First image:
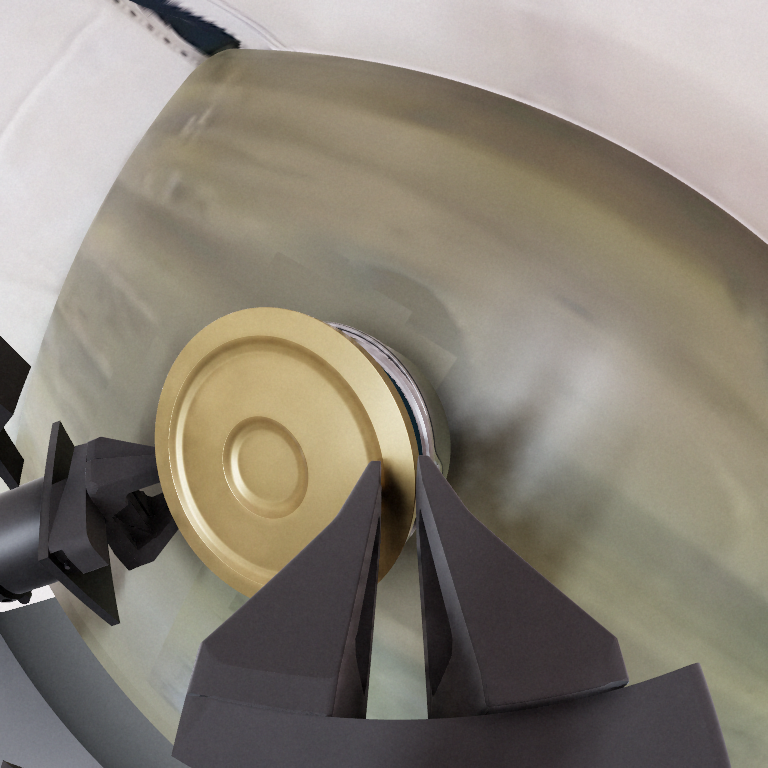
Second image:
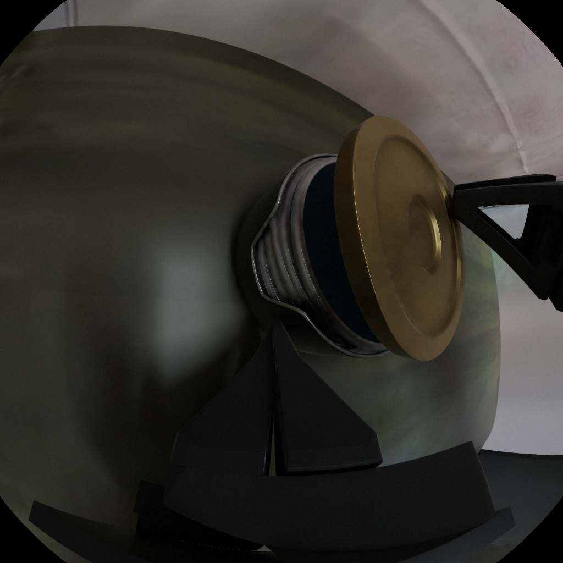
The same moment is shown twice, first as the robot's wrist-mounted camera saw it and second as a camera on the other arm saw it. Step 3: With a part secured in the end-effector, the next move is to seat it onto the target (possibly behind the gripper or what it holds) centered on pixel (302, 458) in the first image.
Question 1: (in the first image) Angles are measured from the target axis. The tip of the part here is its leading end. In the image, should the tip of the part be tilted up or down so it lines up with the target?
down
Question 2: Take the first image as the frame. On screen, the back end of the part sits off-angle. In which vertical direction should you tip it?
Up
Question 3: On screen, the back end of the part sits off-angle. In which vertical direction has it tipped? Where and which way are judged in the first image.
Down
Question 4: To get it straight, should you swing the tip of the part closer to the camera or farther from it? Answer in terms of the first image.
farther
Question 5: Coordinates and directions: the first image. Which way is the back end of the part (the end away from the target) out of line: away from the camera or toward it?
Away from the camera
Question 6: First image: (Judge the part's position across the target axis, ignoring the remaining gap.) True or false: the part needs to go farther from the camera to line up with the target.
False
